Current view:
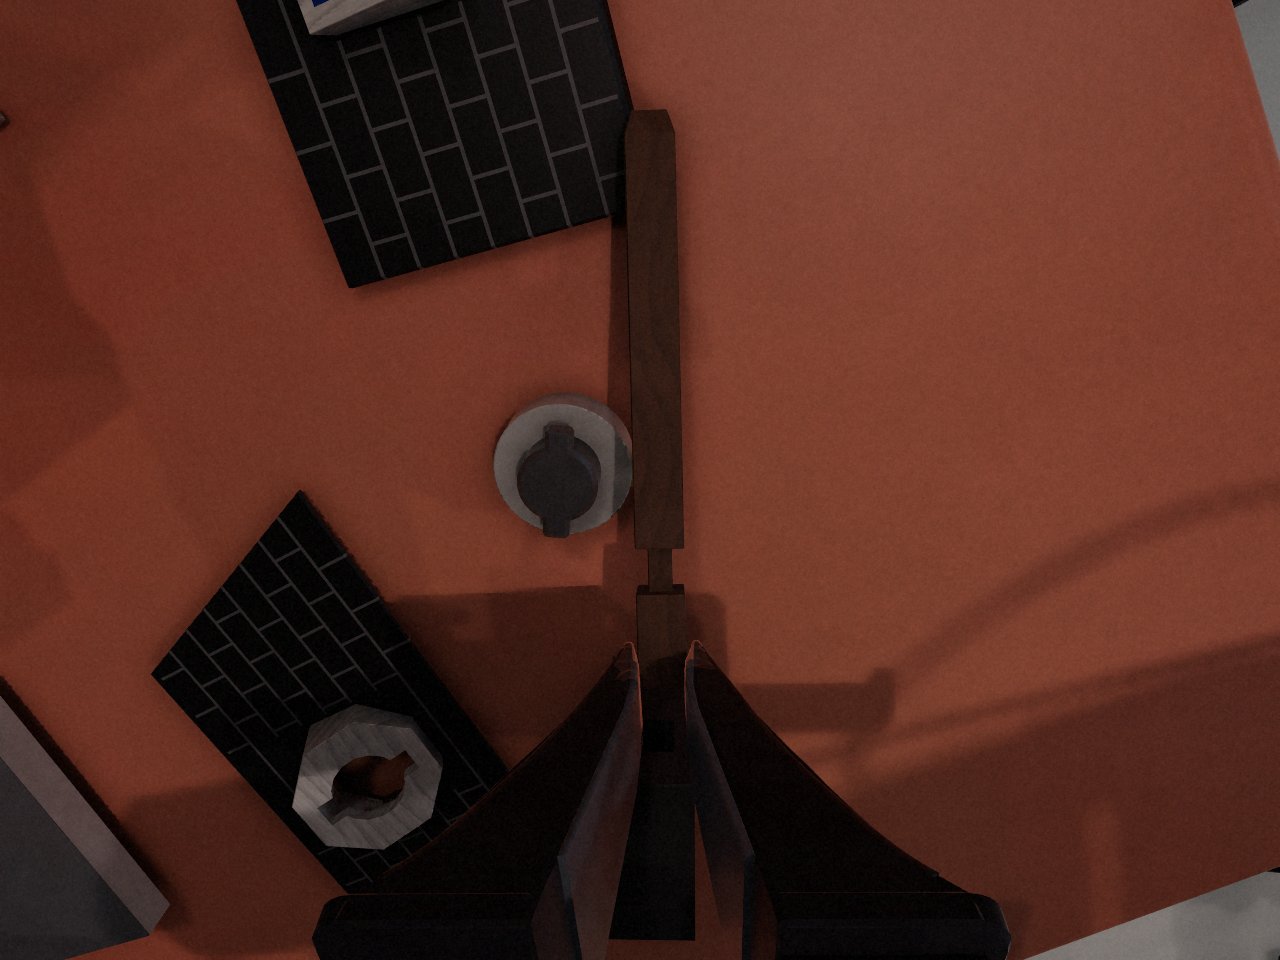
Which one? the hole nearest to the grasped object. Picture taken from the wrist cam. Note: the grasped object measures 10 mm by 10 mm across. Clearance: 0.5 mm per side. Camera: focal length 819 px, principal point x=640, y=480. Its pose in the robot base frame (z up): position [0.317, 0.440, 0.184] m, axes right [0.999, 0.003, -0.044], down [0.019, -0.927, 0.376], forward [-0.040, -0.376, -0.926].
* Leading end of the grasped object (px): x=663, y=681
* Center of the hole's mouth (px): x=650, y=735
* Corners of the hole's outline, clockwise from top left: x=628, y=720, x=674, y=720, x=674, y=751, x=625, y=751
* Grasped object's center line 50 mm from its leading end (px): x=657, y=442
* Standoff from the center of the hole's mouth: 21.6 mm
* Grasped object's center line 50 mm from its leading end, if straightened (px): x=658, y=457
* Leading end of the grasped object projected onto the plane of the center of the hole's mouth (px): x=664, y=763
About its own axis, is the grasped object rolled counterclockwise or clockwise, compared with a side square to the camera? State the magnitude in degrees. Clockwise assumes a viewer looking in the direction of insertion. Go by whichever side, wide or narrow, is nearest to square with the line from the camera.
Clockwise, 1 degree
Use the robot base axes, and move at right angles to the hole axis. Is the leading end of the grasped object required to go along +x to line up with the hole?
No
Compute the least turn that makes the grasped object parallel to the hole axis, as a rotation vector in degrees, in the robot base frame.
[18, 1, -1]
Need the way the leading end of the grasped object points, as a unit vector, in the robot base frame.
[0.04, -0.95, 0.30]
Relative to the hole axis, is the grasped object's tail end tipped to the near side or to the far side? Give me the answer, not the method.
Far side
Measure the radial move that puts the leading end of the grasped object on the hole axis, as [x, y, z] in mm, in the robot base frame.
[-3.5, -0.1, -9.2]
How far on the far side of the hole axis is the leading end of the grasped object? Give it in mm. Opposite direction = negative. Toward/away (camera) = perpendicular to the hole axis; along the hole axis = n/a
-9.3
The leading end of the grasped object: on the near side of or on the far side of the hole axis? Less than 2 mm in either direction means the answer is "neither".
Near side
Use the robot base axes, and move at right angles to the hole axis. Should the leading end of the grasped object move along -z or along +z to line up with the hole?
-z
